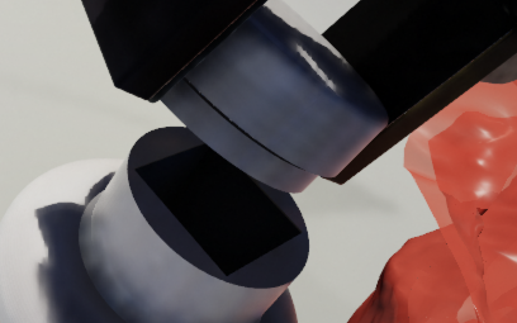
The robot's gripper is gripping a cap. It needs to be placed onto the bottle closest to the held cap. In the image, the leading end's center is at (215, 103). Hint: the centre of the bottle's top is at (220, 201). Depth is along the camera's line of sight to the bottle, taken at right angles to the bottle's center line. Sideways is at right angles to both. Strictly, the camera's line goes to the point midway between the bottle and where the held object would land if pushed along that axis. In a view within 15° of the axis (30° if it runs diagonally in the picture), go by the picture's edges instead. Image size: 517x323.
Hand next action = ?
Tilt the cap's top 6.5° left and 16.3° towards the camera, pivoting on its leading end. Shift the cap 9.3 mm right and 2.0 mm towards the camera. Then push it straight on.

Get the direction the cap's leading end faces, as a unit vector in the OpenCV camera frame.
[-0.63, 0.72, 0.30]

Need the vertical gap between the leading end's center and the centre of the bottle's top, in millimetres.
12.4

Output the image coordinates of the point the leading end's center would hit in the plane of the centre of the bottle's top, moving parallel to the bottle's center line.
(176, 159)
